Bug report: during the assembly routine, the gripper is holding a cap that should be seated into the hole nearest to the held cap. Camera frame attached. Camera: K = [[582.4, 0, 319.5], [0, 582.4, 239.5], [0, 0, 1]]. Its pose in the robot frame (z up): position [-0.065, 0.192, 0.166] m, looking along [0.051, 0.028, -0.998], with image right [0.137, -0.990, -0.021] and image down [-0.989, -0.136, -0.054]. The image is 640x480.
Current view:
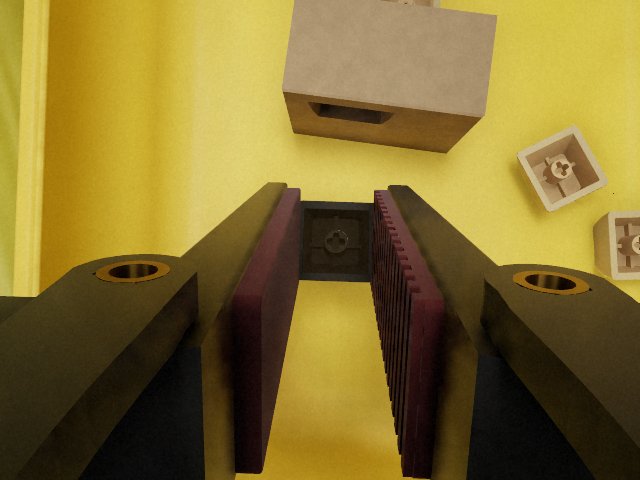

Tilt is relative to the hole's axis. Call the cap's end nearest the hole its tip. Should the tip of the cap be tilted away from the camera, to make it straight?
No
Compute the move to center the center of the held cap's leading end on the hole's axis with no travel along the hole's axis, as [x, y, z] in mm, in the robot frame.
[0.0, -0.2, 0.2]
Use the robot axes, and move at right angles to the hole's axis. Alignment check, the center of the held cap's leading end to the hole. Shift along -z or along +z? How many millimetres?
+z, 0.2 mm
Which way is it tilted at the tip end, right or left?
left
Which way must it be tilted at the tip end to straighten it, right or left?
right
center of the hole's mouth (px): [350, 114]
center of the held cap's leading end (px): [336, 206]
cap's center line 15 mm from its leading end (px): [334, 270]
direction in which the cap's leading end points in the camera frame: [0.03, -0.97, 0.24]
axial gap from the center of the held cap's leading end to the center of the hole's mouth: 21.9 mm
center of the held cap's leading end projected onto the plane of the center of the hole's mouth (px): [349, 114]
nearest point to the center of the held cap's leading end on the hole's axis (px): [337, 206]
